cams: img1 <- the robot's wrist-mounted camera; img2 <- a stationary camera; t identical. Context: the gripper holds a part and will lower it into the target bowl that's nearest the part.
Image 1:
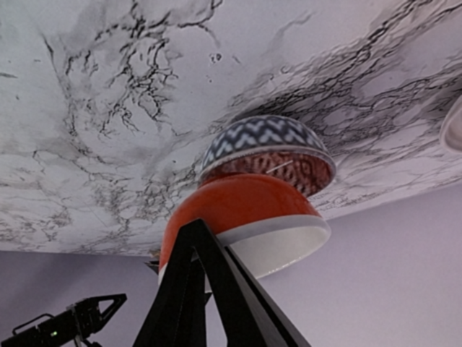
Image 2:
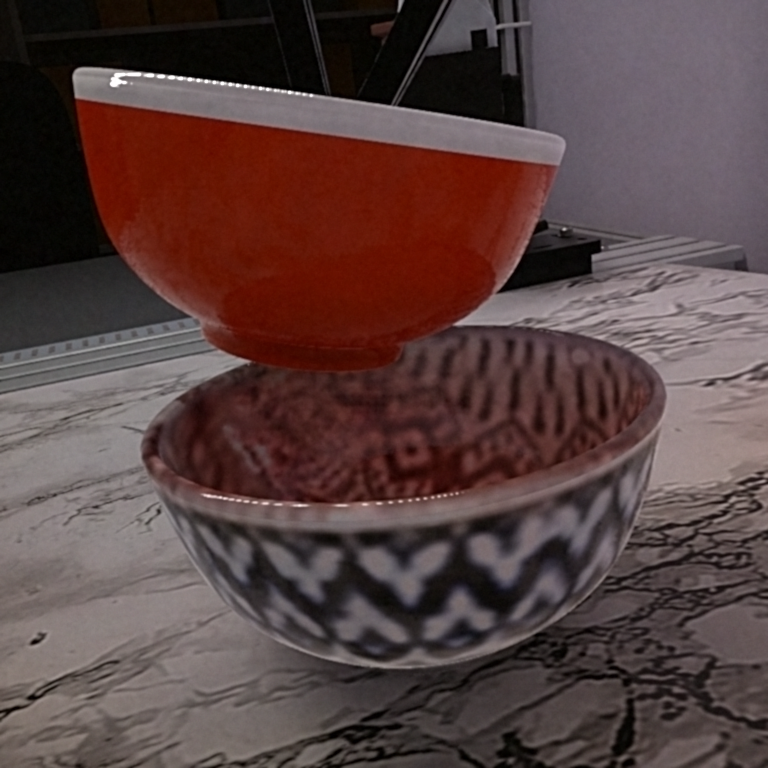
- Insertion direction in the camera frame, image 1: [-0.07, -0.89, 0.46]
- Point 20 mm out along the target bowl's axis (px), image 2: (388, 308)
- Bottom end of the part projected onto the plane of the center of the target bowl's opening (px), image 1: (225, 183)
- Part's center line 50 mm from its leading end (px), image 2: (323, 150)
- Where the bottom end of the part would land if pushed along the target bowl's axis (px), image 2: (306, 367)
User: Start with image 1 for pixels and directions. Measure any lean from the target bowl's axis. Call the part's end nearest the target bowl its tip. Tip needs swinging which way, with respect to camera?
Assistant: Toward the camera.
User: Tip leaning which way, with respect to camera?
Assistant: Away from the camera.
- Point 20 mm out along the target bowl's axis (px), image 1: (268, 208)
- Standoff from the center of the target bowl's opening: 7 mm
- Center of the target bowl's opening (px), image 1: (265, 187)
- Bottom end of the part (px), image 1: (225, 191)
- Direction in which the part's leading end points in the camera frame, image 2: [-0.13, 0.95, 0.29]
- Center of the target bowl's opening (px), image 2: (398, 390)
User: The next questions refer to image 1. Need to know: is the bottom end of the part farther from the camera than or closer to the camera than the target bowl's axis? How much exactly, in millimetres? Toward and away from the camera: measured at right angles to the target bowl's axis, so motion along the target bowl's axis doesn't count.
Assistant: Closer, 16 mm
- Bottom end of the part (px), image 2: (302, 342)
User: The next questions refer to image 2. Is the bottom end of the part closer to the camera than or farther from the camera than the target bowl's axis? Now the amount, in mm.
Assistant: Farther, 30 mm
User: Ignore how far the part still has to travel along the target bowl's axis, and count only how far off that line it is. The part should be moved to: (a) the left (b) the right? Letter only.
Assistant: b
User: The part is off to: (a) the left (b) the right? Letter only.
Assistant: a
